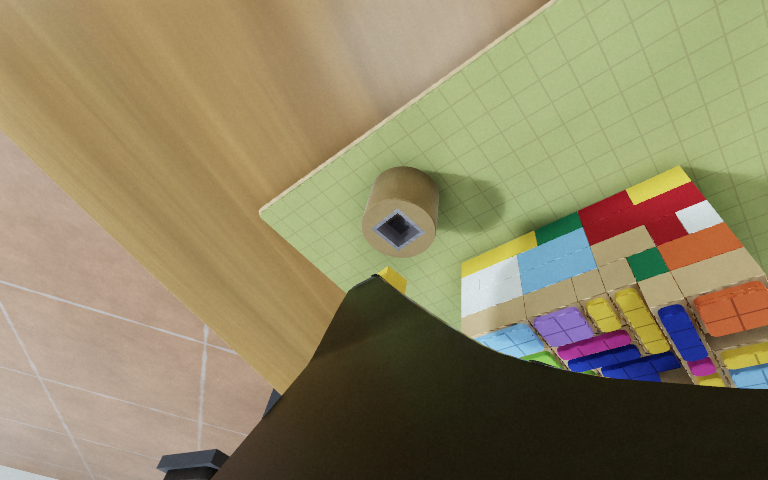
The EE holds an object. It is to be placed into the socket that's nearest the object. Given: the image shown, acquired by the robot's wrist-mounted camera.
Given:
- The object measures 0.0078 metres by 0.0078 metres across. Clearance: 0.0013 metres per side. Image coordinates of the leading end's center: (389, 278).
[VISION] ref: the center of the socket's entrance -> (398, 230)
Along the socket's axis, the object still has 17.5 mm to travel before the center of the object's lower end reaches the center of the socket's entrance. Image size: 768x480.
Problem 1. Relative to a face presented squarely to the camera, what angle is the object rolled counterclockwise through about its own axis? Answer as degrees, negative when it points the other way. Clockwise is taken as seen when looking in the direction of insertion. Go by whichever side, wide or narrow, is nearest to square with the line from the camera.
-34
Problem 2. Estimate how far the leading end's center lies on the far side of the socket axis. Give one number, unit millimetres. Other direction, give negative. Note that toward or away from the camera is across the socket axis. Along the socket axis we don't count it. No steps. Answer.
5
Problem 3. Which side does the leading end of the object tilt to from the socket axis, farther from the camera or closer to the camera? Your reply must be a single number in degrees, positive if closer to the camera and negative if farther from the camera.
0
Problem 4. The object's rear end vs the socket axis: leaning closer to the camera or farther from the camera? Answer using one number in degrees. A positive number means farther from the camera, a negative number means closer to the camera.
0
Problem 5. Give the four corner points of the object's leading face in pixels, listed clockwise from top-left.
(371, 277), (388, 265), (407, 280), (390, 290)
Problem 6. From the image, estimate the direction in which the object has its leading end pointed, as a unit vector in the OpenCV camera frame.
[0.16, -0.65, 0.74]
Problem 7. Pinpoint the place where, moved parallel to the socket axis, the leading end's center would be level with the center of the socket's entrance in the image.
(396, 241)
